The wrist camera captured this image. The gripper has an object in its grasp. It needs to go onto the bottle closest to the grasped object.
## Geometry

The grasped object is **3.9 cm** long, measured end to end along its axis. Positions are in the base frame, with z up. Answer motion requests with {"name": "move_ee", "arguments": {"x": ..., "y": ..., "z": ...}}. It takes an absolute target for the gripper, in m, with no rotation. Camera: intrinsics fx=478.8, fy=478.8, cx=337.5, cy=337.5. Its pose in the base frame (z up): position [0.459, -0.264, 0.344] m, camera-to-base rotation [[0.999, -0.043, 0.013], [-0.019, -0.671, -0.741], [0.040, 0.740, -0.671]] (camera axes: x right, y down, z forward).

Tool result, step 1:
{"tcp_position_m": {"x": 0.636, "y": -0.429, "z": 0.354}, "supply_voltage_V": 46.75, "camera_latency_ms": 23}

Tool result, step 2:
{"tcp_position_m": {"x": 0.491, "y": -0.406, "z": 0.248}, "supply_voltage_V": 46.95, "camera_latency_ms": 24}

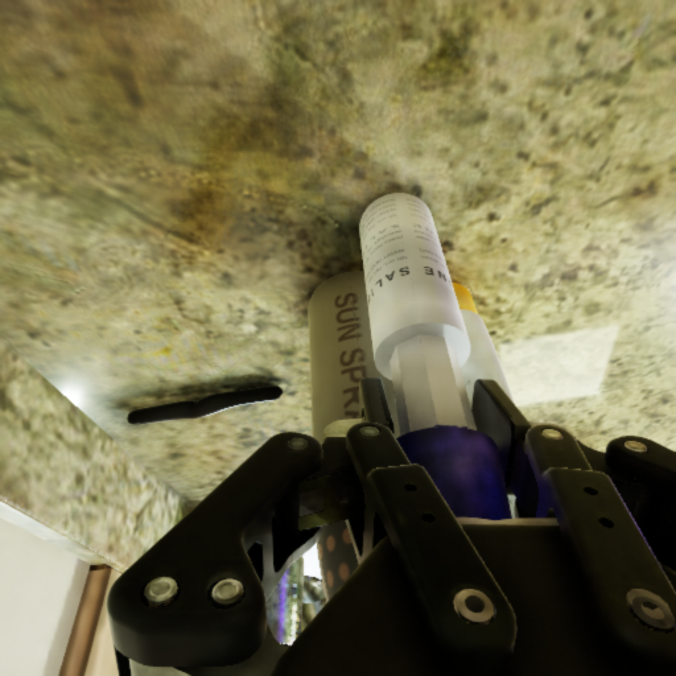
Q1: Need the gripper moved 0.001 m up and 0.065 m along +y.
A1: {"name": "move_ee", "arguments": {"x": 0.491, "y": -0.341, "z": 0.249}}
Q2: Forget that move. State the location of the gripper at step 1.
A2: {"x": 0.636, "y": -0.429, "z": 0.354}
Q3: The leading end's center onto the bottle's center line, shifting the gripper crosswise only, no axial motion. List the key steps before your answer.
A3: Now at {"x": 0.491, "y": -0.406, "z": 0.248}
Move by {"x": 0.001, "y": 0.001, "z": 0.000}
x: 0.491 + 0.001 = 0.492
y: -0.406 + 0.001 = -0.405
z: 0.248 + 0.000 = 0.248
So: {"name": "move_ee", "arguments": {"x": 0.492, "y": -0.405, "z": 0.248}}
